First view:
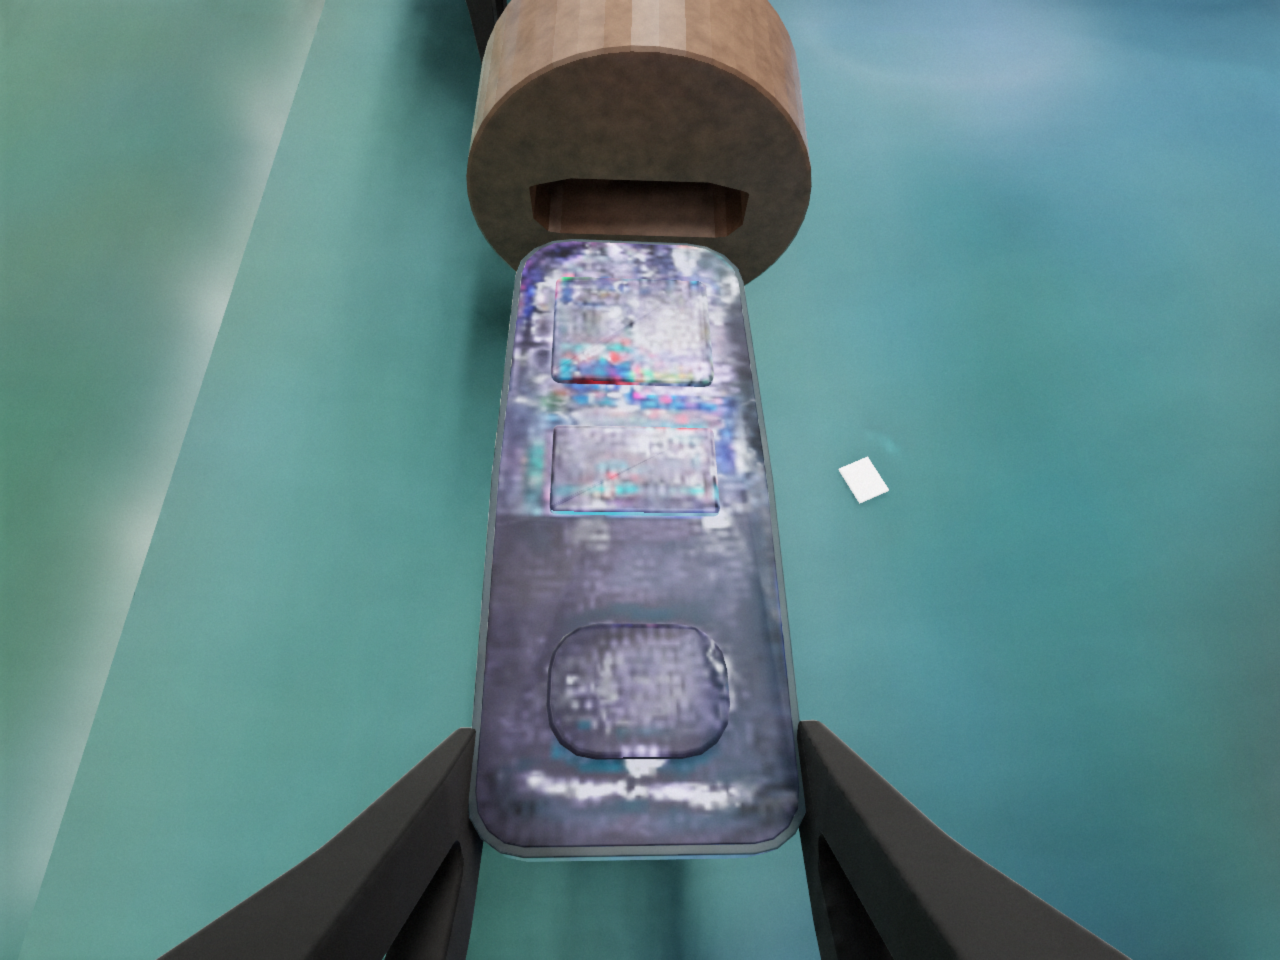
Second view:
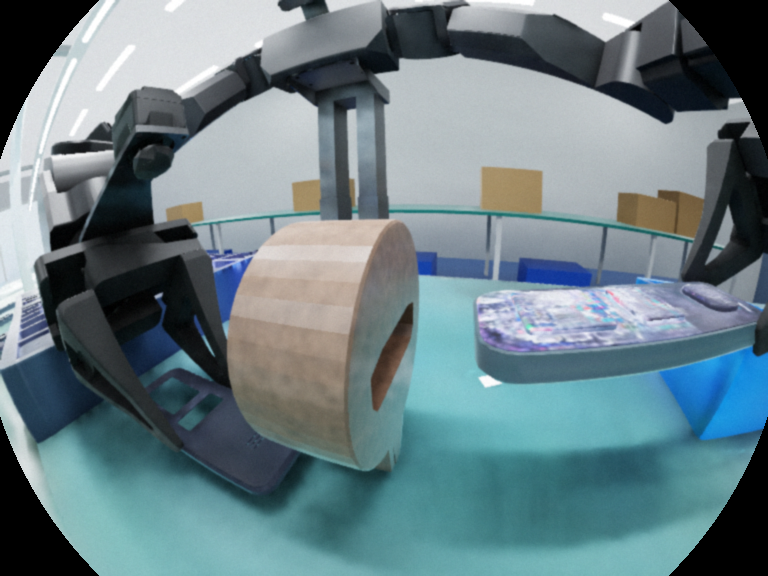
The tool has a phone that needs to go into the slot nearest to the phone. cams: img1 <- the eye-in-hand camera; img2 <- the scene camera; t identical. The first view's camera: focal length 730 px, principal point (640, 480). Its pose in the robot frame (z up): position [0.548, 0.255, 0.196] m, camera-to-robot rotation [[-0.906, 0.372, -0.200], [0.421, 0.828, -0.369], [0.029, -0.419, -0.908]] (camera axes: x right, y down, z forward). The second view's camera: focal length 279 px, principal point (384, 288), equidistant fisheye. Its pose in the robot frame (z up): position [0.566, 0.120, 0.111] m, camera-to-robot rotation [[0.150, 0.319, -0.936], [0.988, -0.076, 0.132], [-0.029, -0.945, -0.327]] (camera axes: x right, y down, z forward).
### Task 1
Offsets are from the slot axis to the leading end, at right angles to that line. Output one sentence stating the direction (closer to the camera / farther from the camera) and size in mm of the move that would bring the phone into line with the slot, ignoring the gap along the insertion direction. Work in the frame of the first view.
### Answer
Move it 10.5 mm farther from the camera.
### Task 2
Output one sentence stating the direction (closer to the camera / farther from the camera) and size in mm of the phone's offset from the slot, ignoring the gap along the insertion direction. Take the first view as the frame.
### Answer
The phone is 10.5 mm closer to the camera.
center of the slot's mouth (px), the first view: (638, 209)
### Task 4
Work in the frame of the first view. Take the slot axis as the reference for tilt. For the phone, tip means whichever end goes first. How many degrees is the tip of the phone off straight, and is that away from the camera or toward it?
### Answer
6°, away from the camera
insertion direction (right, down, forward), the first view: [0.01, -0.91, 0.42]
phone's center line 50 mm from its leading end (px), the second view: (623, 320)
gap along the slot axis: 24.0 mm
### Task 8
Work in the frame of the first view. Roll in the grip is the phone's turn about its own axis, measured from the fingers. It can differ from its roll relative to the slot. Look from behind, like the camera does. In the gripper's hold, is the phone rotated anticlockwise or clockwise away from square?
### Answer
It's rotated clockwise by 5 degrees.
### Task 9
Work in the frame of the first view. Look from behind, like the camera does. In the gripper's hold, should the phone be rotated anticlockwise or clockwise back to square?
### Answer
It should be rotated anticlockwise by 5 degrees.
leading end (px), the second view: (474, 328)
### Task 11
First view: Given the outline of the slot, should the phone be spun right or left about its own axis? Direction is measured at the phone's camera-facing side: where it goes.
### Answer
left
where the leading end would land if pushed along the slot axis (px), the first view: (630, 174)
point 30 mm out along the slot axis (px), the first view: (637, 309)
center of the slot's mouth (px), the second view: (397, 347)
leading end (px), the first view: (629, 255)
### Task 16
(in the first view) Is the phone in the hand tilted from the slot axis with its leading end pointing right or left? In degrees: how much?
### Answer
left, 1°
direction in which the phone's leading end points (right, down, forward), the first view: [-0.02, -0.86, 0.51]
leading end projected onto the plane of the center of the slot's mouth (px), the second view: (395, 321)
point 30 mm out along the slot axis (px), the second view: (488, 356)
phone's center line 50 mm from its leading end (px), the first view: (632, 449)
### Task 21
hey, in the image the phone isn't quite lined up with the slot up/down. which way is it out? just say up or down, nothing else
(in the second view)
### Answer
up
